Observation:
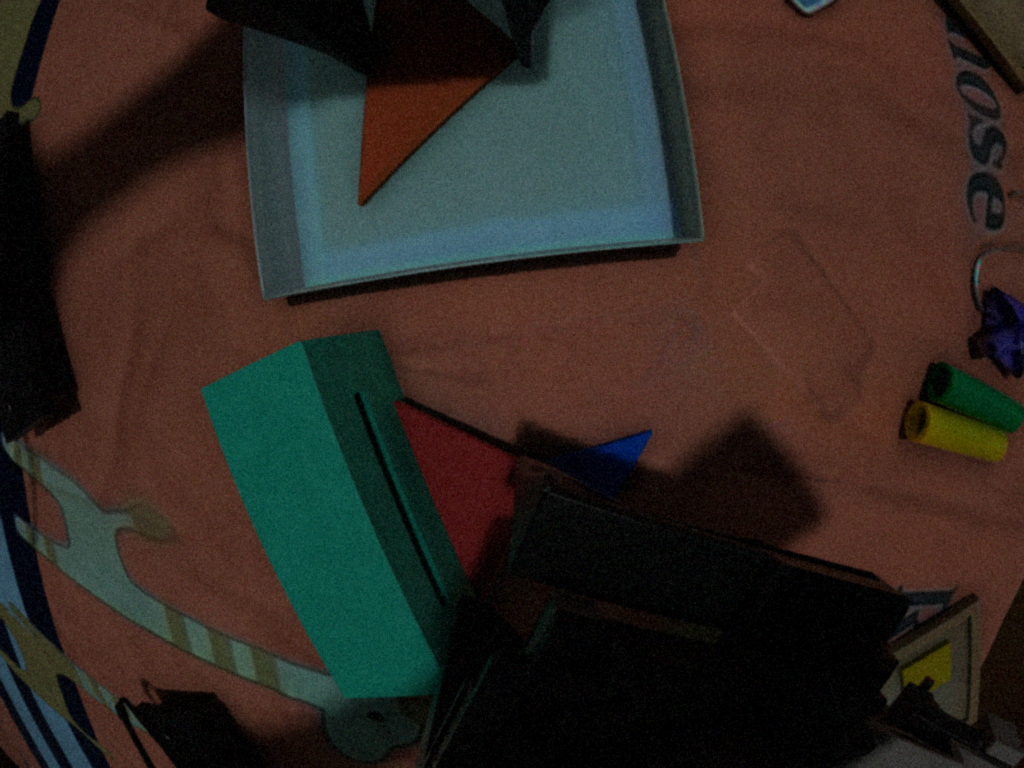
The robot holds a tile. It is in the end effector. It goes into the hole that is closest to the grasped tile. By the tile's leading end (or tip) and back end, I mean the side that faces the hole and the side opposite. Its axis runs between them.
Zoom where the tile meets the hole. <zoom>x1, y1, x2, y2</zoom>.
<zoom>220, 220, 630, 630</zoom>
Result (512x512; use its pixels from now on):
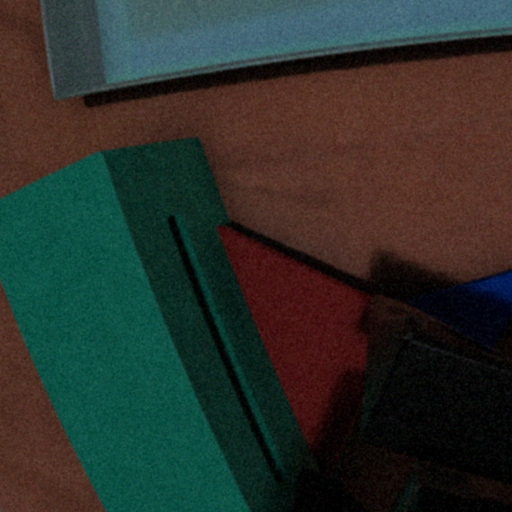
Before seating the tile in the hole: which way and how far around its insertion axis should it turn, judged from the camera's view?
counterclockwise 7.3°
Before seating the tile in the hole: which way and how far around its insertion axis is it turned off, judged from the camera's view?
clockwise 7.3°
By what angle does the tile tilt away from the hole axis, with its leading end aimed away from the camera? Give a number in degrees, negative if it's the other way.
6.7
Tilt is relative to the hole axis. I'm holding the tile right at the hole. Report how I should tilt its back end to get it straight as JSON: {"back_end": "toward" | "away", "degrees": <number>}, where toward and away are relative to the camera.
{"back_end": "away", "degrees": 6.7}
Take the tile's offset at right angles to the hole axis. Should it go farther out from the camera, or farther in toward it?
Farther in toward the camera, 11.7 mm.
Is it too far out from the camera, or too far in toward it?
Too far out from the camera, 11.7 mm.
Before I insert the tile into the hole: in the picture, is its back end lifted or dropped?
Lifted
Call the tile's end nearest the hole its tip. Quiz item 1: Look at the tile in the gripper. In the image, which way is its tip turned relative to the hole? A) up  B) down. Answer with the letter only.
B
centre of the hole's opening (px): (229, 359)
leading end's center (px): (271, 356)
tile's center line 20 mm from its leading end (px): (327, 336)
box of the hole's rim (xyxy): [166, 212, 289, 493]
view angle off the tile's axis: 58.3°
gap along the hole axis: 8.0 mm
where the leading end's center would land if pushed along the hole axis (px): (248, 361)
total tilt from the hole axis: 7.7°
